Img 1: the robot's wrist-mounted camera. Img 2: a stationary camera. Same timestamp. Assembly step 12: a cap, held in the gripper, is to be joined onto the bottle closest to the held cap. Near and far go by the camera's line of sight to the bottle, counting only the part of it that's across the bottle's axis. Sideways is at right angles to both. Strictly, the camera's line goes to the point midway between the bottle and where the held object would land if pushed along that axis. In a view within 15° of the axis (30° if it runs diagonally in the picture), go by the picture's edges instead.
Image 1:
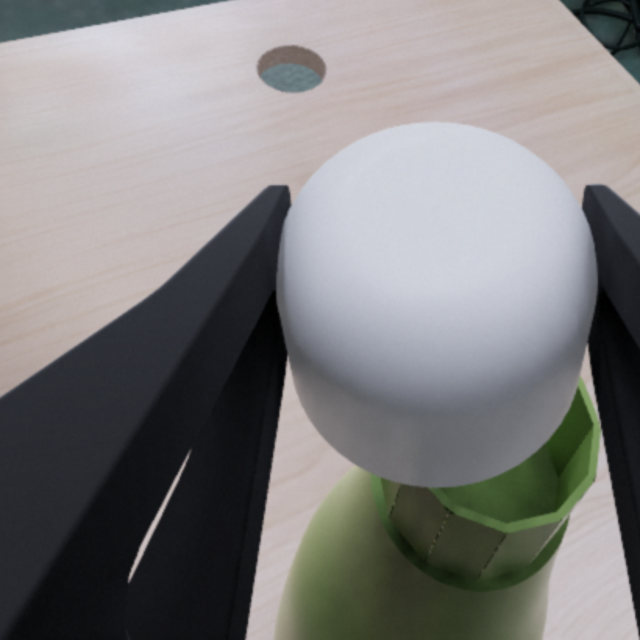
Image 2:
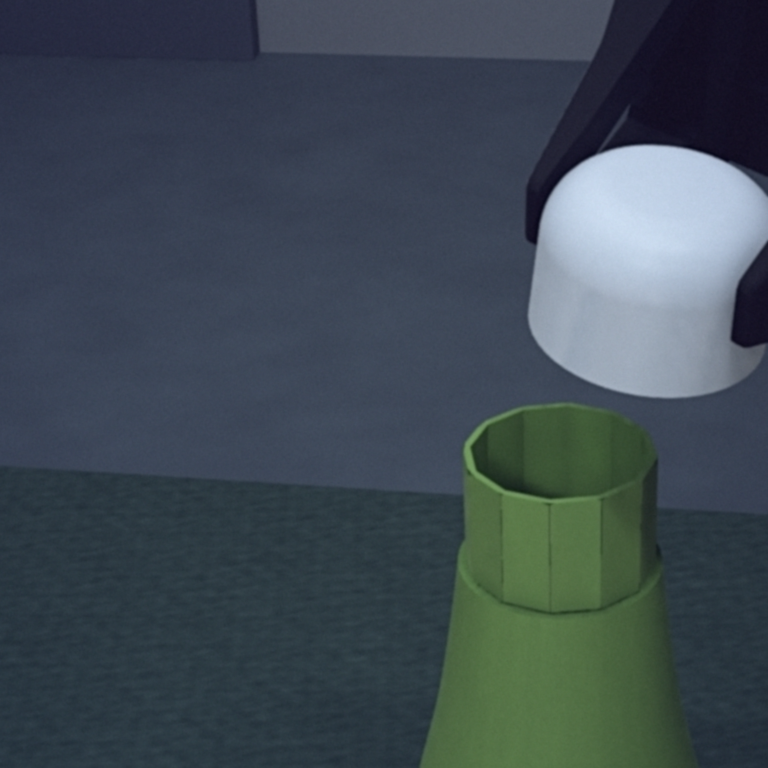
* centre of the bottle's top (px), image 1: x=499, y=416
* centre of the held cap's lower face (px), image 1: x=435, y=336
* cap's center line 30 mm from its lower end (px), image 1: x=438, y=208
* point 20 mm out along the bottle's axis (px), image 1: x=526, y=361
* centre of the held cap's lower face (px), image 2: x=646, y=327
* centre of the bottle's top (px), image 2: x=559, y=451
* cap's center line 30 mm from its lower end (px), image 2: x=669, y=185
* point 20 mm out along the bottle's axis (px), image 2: x=559, y=360
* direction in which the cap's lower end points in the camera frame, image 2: [-0.06, 0.81, 0.59]
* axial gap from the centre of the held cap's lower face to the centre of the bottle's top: 31 mm
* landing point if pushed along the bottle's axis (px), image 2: x=643, y=471
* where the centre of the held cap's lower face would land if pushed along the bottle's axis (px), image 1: x=404, y=427
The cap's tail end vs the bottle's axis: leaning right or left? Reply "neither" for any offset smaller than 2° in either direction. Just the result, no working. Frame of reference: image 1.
left
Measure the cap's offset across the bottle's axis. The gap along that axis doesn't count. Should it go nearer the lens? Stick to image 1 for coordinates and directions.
No
